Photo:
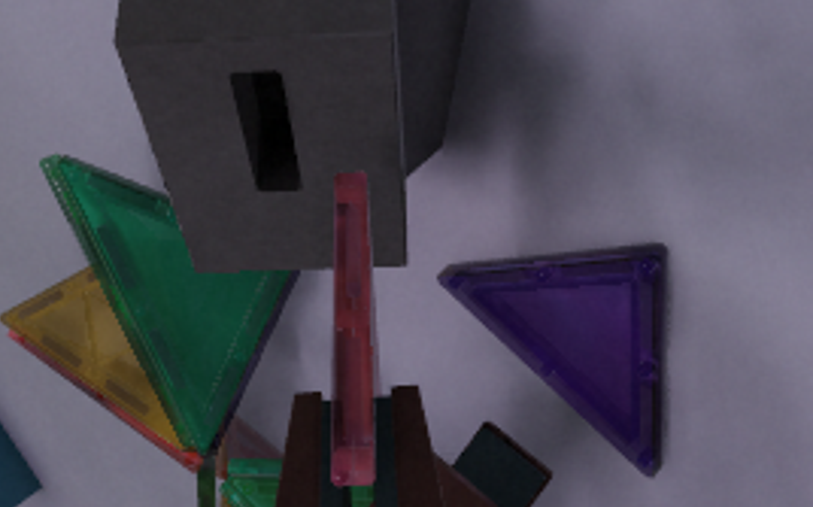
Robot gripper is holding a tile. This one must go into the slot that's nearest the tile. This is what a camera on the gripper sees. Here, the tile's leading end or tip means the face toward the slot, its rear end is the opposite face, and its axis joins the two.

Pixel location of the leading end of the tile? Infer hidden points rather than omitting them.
(350, 172)

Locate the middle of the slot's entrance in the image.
(268, 135)

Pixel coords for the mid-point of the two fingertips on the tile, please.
(361, 455)

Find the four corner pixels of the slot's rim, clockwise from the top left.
(228, 72), (280, 70), (303, 190), (257, 192)

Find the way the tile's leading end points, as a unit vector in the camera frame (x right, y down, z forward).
[-0.05, -0.97, 0.22]

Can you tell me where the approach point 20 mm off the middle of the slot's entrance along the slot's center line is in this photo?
(263, 227)

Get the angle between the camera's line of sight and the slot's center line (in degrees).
56°

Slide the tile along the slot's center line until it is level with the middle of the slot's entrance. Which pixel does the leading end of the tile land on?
(350, 128)

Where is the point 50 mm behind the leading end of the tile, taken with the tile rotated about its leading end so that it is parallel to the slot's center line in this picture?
(349, 434)

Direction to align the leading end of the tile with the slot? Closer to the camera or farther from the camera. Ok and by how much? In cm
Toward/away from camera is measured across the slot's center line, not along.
farther, 0.3 cm

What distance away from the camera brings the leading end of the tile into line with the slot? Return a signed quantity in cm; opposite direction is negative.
0.3

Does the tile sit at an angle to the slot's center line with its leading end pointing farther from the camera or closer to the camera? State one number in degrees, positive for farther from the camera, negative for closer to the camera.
-22

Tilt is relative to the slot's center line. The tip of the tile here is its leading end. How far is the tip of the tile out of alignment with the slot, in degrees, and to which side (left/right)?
4 degrees, left

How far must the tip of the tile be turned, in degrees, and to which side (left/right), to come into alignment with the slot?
4 degrees, right
